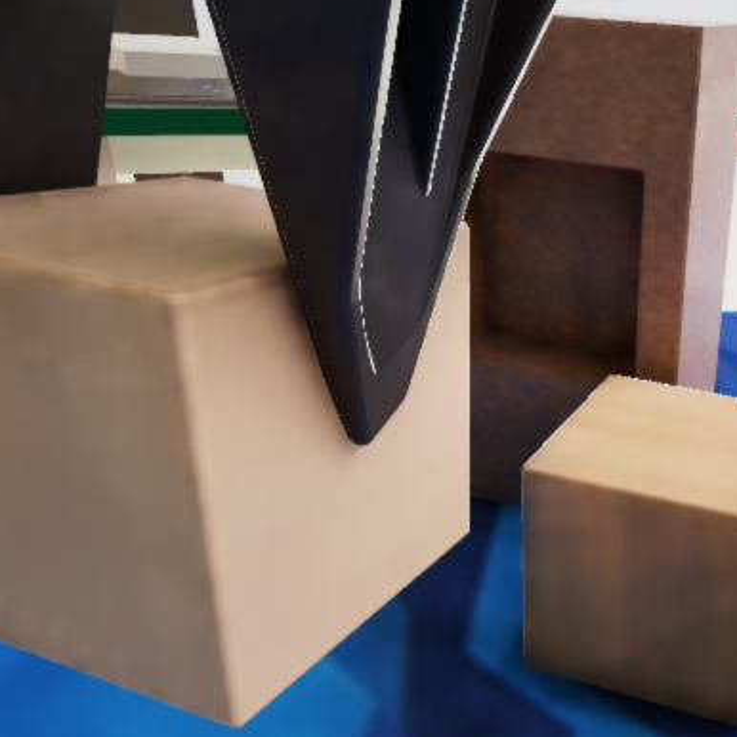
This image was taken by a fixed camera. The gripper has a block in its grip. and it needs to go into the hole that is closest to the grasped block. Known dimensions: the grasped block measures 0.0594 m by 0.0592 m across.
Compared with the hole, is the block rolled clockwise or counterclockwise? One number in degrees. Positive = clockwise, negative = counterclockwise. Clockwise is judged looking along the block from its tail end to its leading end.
0
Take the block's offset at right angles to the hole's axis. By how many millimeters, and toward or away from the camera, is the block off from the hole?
9.1 mm toward the camera.
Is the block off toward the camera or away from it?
toward
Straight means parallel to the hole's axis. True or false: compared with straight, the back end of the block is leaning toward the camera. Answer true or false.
true
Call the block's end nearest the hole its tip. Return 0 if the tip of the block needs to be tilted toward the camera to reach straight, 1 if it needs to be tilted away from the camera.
0
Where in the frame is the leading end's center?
(333, 359)
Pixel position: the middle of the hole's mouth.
(536, 271)
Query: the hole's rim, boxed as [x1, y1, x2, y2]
[432, 143, 644, 393]
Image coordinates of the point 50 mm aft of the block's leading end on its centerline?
(94, 456)
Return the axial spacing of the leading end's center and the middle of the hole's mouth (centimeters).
9.46 cm
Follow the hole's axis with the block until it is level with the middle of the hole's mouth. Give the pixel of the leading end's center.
(552, 244)
